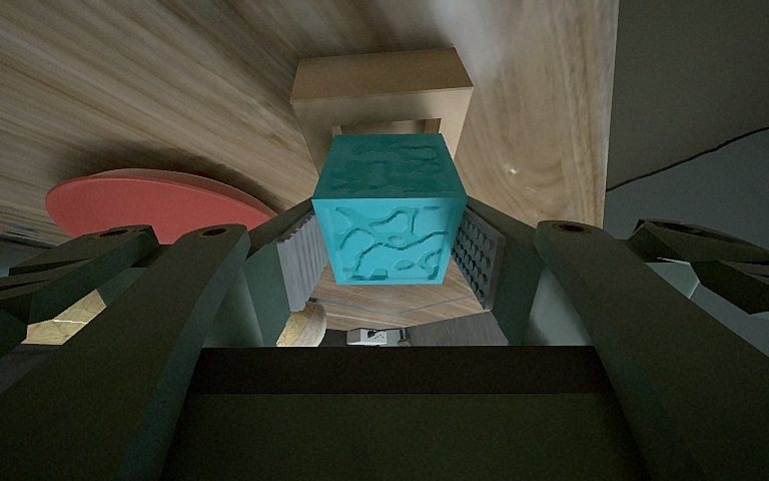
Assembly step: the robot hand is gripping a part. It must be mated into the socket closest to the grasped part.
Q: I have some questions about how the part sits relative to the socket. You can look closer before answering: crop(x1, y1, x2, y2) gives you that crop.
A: crop(300, 60, 530, 290)
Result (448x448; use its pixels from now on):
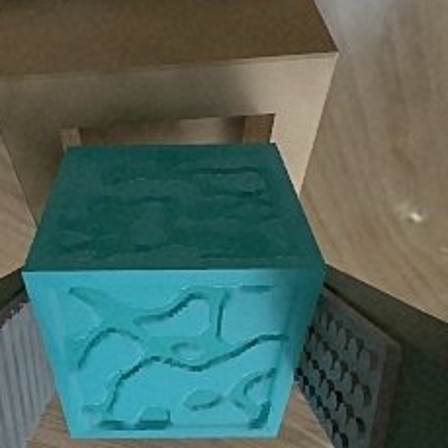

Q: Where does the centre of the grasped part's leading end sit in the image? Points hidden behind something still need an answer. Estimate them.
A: (171, 235)

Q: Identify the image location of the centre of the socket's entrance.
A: (169, 206)

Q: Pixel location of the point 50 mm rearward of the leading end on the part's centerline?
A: (173, 370)

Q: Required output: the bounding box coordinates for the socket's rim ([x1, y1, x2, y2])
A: [57, 113, 275, 271]

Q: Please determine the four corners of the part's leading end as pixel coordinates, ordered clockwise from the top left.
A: (67, 145), (275, 142), (249, 302), (94, 304)

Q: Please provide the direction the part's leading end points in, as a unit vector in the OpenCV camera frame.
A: [0.00, -0.73, 0.68]

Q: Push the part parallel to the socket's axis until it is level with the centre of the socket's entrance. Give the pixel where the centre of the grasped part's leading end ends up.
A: (168, 207)

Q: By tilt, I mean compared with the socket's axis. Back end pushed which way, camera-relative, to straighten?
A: Away from the camera.

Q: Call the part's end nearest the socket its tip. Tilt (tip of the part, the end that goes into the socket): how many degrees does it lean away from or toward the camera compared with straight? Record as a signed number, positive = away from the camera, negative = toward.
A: 14°

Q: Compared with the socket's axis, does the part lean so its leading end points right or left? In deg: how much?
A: Right, 3 degrees

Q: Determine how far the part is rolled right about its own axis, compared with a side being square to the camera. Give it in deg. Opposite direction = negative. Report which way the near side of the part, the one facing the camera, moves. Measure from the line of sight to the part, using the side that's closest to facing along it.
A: 1

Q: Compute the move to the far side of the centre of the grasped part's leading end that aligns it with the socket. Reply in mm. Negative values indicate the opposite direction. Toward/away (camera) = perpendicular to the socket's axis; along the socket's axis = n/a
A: -0.3

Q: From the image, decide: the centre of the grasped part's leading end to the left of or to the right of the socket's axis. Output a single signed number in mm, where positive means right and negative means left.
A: -0.3

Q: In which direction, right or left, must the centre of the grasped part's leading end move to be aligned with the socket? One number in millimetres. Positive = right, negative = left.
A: 0.3

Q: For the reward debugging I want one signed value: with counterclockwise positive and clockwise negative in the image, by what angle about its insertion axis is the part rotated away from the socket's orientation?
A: -2°

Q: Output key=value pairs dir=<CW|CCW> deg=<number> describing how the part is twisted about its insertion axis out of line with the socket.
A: dir=CW deg=2
